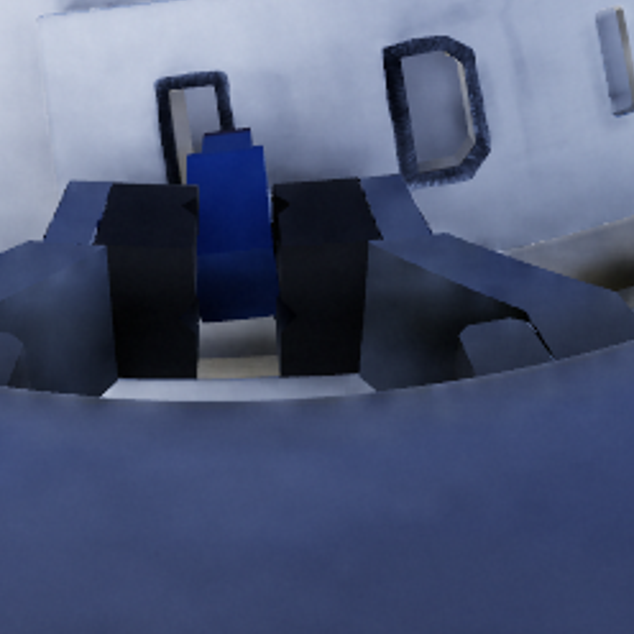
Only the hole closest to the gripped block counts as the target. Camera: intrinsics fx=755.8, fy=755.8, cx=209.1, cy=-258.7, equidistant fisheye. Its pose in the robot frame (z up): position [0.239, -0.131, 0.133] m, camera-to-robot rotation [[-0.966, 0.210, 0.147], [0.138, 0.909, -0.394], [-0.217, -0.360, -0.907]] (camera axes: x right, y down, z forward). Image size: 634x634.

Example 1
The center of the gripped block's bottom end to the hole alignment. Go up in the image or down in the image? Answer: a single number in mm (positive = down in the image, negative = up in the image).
-4.1
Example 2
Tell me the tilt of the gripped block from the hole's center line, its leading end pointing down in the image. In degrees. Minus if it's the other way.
-14
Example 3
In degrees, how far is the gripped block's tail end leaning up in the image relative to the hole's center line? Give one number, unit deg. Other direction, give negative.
-14
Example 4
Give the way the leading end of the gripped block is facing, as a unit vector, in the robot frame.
[0.15, -0.26, -0.95]
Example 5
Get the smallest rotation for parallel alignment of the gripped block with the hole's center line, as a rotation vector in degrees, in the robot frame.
[15, 9, 0]
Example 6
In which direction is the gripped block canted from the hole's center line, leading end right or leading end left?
Left
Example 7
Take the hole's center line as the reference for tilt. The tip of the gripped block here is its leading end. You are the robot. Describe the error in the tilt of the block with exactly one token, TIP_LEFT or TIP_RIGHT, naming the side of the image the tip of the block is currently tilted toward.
TIP_LEFT
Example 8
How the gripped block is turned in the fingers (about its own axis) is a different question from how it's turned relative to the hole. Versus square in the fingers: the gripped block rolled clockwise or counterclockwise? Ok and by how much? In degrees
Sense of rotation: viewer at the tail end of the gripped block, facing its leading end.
Counterclockwise, 7°
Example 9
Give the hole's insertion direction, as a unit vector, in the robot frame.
[0.00, 0.00, -1.00]
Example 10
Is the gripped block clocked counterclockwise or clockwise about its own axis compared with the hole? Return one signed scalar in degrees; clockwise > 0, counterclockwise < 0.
+2
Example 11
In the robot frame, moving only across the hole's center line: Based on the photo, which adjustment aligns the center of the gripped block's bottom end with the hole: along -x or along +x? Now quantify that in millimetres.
+x, 7.1 mm
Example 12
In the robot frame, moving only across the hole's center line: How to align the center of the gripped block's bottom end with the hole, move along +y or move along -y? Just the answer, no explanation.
-y
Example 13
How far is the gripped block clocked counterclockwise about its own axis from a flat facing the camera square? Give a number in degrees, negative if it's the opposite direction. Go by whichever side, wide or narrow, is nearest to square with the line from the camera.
+7
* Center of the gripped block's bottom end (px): [236, 187]
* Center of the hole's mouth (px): [199, 147]
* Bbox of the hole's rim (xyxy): [167, 84, 232, 207]
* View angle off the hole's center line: 16°
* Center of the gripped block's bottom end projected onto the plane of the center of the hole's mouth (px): [249, 173]
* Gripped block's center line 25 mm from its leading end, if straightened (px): [193, 231]
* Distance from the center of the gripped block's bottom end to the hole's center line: 8.8 mm
